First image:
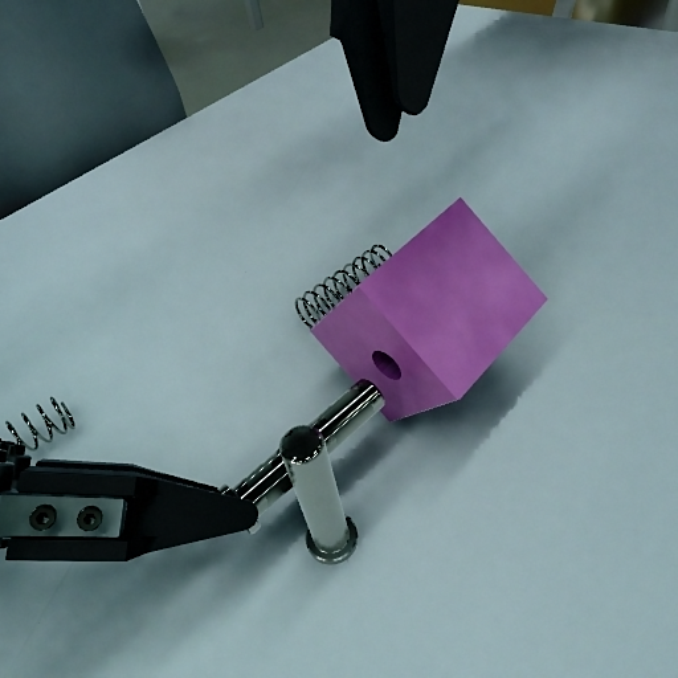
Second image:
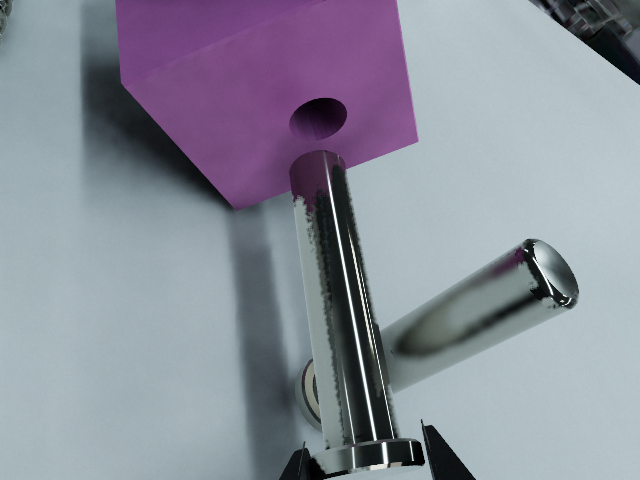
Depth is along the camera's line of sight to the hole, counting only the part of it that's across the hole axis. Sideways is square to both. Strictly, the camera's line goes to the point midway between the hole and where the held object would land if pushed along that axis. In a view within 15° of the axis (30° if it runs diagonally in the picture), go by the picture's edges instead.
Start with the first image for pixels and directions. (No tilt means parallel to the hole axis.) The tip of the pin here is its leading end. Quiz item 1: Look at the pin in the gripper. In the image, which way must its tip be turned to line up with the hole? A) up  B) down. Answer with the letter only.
A

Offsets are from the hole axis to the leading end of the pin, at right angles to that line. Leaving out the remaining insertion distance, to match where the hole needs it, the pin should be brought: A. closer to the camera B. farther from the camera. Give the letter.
A

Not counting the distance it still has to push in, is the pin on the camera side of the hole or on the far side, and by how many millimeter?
On the far side, 4 mm.

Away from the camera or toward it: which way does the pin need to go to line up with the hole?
toward

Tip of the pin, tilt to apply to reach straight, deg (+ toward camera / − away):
-5°

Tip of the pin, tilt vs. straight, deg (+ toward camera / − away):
5°

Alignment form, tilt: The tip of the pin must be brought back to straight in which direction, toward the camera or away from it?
The tip must be brought back 5° away from the camera.

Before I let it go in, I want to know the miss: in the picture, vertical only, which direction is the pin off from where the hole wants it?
Down

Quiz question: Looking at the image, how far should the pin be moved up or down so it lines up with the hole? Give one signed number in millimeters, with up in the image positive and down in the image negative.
+3 mm

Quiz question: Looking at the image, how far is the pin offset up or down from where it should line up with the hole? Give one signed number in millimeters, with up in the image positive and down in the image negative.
-3 mm
